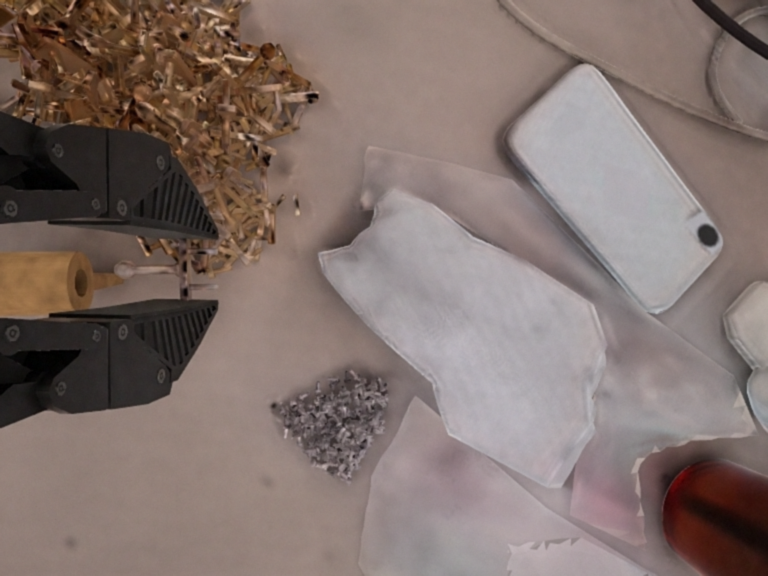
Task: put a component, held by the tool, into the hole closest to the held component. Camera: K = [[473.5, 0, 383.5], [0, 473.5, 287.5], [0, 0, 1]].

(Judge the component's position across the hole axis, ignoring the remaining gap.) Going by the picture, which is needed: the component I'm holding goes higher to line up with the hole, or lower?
lower
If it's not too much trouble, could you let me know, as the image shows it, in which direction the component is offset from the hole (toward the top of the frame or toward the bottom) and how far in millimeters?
Toward the top of the frame, 5.1 mm
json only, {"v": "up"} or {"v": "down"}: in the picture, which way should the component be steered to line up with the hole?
{"v": "down"}
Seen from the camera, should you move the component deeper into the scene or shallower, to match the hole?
Shallower
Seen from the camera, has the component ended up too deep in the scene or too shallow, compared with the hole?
Too deep
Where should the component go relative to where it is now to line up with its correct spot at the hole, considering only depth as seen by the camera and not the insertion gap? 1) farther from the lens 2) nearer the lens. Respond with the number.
2
